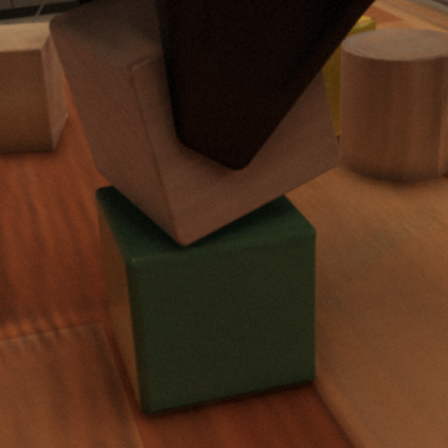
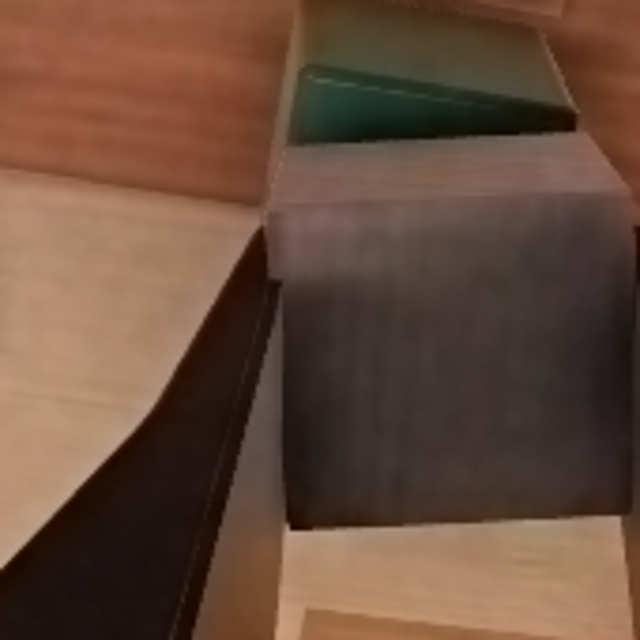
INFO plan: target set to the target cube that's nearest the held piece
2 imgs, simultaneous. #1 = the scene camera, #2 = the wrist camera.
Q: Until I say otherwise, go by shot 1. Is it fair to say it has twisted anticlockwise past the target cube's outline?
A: Yes
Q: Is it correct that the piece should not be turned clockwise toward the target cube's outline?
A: No
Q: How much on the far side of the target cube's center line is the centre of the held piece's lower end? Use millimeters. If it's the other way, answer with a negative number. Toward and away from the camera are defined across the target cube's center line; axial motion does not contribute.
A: 4.3
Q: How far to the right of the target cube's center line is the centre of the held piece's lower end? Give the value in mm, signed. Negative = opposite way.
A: 2.8
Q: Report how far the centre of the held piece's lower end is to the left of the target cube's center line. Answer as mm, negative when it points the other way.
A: -2.8
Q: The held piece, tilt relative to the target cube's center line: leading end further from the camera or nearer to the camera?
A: Further
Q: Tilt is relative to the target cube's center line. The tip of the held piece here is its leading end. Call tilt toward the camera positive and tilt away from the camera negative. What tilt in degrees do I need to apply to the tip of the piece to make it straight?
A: +7°
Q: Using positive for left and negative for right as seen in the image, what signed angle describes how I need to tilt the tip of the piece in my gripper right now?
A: 10°
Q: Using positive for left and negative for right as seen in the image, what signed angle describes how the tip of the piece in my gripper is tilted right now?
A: -10°
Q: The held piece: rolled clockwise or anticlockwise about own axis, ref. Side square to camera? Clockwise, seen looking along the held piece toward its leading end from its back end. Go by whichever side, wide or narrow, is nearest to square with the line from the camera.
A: Anticlockwise
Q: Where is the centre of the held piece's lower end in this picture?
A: (213,171)
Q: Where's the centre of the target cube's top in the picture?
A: (198,205)
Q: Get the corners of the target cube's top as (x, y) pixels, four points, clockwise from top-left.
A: (92,185), (256,159), (320,228), (125,262)
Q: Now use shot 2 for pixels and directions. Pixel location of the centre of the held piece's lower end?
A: (442,280)
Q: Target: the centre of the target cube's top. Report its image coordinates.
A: (414,224)
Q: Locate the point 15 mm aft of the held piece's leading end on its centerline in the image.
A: (449,324)
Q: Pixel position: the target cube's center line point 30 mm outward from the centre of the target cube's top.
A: (435,379)
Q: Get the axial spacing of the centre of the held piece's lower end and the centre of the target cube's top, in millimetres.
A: 3.9
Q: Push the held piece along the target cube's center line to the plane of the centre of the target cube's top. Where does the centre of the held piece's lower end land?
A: (439,262)
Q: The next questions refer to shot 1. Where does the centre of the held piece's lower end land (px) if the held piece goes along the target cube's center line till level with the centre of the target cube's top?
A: (214,193)
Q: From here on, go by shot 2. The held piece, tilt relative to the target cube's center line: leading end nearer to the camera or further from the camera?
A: Further
